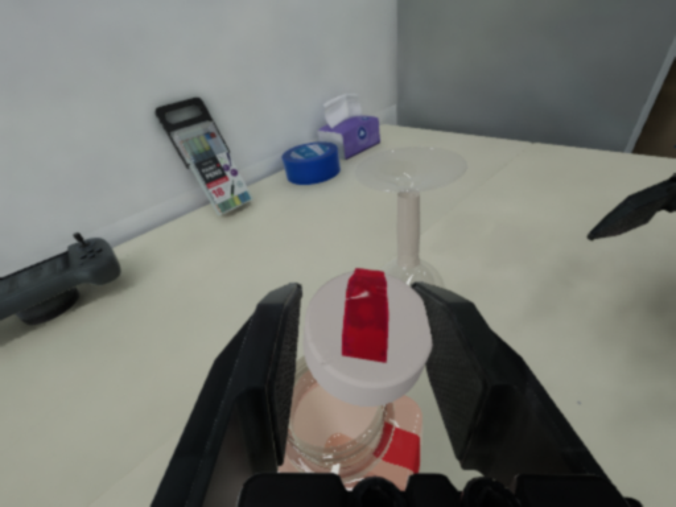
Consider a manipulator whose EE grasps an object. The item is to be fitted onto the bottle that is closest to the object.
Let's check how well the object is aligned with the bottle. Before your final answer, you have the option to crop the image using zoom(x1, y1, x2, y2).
zoom(210, 237, 480, 507)
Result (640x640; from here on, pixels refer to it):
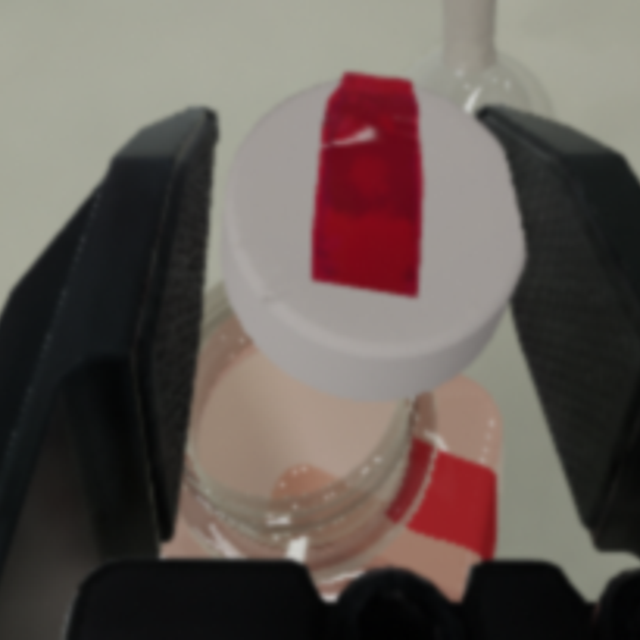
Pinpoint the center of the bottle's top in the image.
[283, 365]
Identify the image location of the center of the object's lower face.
[365, 244]
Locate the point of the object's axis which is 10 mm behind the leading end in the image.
[373, 211]
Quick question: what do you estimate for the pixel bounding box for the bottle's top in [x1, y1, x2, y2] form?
[157, 256, 413, 510]
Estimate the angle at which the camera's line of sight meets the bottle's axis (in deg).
29
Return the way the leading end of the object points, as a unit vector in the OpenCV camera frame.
[-0.03, 0.64, 0.76]
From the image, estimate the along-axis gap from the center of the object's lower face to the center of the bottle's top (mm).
10.2
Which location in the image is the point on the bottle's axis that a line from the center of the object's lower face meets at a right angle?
[271, 324]
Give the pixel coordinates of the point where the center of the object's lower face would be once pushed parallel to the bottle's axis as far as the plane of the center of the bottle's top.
[371, 287]
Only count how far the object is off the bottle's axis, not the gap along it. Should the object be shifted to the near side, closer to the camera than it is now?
Yes
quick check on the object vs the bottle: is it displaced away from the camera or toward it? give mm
away from the camera, 8.7 mm
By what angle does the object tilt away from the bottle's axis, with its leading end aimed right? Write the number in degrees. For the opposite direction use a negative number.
-7
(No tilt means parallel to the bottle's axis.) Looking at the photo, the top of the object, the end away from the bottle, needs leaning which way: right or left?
left
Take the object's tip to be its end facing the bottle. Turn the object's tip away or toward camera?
toward
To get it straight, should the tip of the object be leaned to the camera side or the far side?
Lean it 14° to the camera side.
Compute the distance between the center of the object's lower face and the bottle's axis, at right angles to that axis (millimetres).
17.0
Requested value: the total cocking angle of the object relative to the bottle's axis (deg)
16
